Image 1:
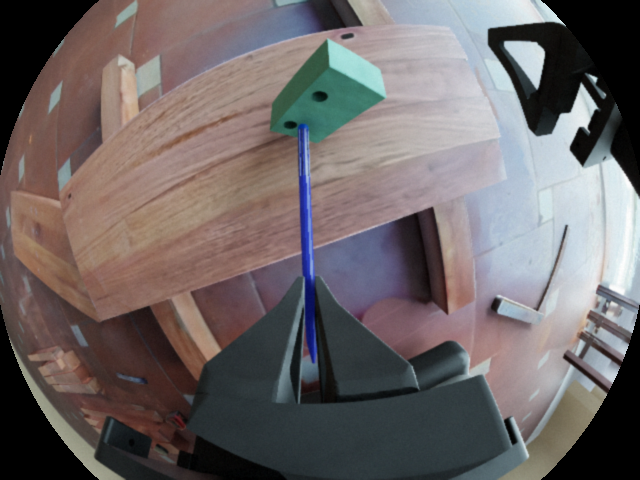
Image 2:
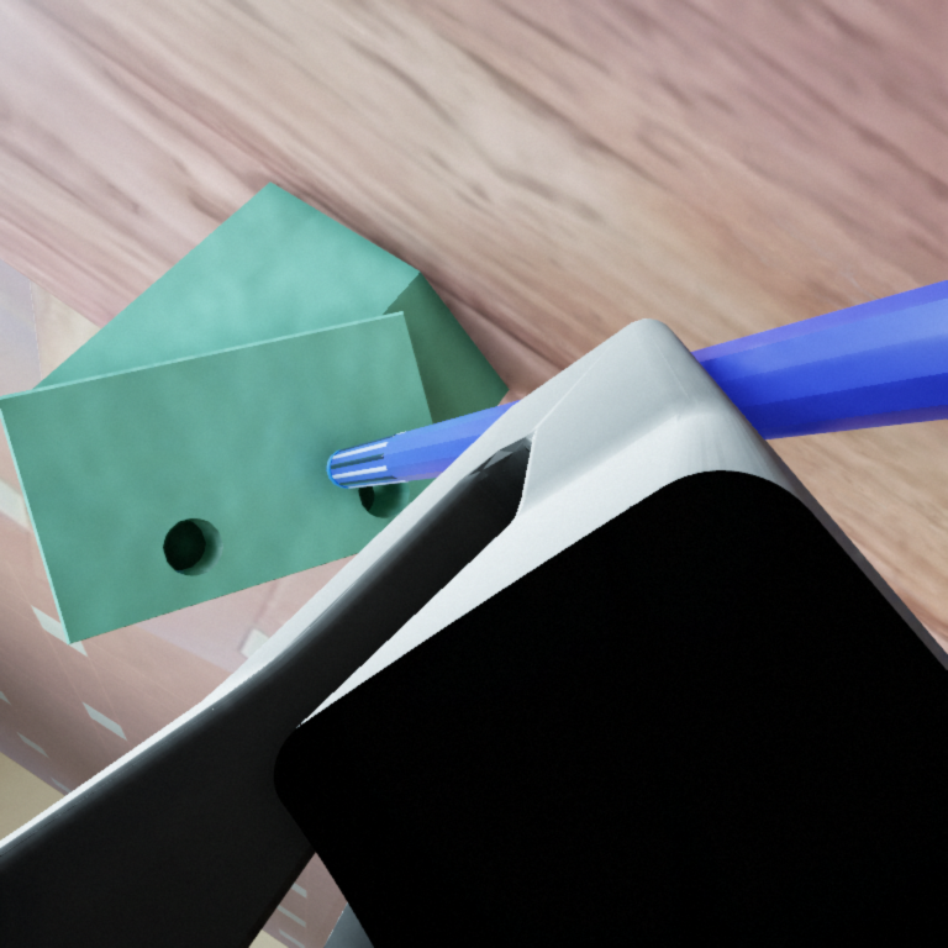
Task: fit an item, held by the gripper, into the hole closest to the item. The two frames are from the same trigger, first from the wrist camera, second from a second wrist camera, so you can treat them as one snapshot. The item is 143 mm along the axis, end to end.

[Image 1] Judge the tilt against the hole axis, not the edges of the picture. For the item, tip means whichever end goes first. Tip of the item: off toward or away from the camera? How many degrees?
Away, 2°

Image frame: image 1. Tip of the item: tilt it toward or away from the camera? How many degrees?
Toward, 2°

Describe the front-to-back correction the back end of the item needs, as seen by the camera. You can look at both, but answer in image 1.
Leaning away from the camera

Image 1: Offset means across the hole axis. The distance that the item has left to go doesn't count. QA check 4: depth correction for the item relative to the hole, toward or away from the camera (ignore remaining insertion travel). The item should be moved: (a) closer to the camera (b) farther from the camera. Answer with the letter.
b

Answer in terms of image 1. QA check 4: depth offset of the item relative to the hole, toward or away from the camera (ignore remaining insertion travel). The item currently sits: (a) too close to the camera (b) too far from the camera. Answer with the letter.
a

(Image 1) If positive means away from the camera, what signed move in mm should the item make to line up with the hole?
+3.1 mm

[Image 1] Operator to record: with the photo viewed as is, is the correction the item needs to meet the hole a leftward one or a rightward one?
Leftward

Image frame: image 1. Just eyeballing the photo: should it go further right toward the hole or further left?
It should go further left.
